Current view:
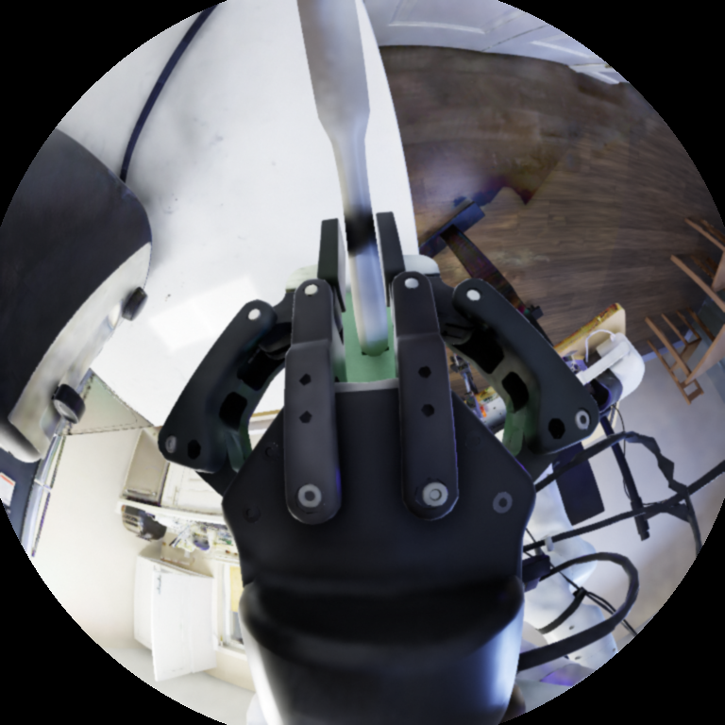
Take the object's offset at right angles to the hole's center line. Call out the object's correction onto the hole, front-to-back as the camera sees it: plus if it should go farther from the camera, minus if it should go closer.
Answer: +5 mm
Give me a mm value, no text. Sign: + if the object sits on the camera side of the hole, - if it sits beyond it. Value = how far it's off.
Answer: 5
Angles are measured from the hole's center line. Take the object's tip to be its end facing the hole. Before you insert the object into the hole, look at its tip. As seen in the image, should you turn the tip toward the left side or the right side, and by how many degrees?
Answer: The right side, 6 degrees
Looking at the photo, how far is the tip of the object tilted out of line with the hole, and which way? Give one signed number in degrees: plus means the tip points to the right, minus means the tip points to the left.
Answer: -6°
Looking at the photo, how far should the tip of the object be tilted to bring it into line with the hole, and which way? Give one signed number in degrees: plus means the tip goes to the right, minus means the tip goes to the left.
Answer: 6°
